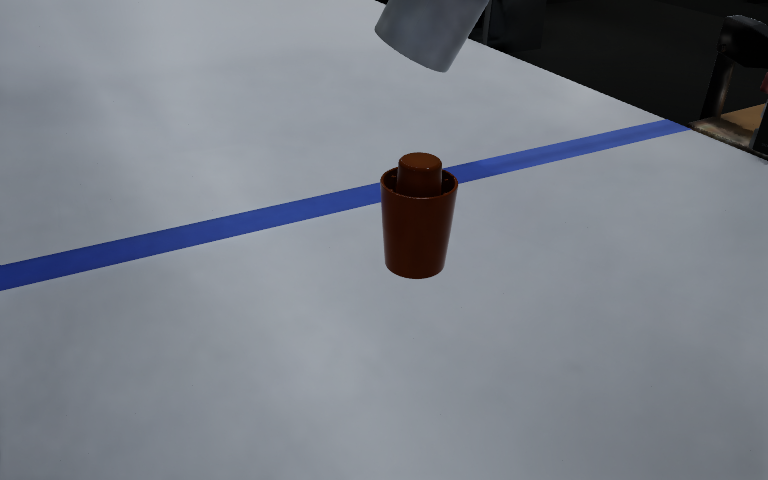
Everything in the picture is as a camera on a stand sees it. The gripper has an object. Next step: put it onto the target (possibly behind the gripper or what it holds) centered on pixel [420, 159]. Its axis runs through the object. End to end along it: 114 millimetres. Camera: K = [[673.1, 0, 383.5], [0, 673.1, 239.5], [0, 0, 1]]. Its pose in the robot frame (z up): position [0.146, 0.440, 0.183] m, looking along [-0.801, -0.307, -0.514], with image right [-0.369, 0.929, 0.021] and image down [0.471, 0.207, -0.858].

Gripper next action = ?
Swing the object's upper end 27° left and 3° toward the camera, pivoting on its lower end. Shift the object 3.2 mm right and 1.5 mm away from the camera. Then guide it straight on.

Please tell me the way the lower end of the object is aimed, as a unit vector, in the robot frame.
[0.19, -0.42, -0.89]

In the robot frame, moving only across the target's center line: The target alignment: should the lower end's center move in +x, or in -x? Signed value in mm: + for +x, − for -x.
-2.4

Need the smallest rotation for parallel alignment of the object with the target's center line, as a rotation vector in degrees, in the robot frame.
[25, 11, 0]

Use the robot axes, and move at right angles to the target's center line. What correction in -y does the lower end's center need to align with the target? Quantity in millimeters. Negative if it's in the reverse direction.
-2.5
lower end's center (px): (410, 50)
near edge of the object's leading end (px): (410, 60)
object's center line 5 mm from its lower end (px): (422, 28)
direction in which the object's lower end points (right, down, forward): [-0.48, 0.77, 0.43]
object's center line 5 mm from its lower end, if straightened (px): (411, 25)
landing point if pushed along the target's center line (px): (406, 161)
